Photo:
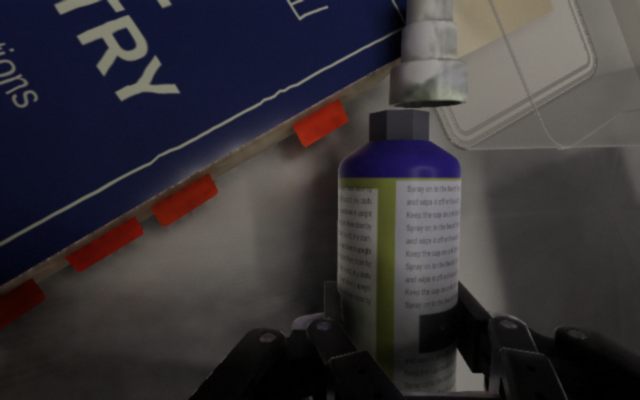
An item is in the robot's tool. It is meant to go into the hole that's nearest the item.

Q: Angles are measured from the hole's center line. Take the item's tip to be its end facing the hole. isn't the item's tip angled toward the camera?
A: no
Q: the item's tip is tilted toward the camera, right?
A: no
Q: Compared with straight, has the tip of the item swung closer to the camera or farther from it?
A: farther
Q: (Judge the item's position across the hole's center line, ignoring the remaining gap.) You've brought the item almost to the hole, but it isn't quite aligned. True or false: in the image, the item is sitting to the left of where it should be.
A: True
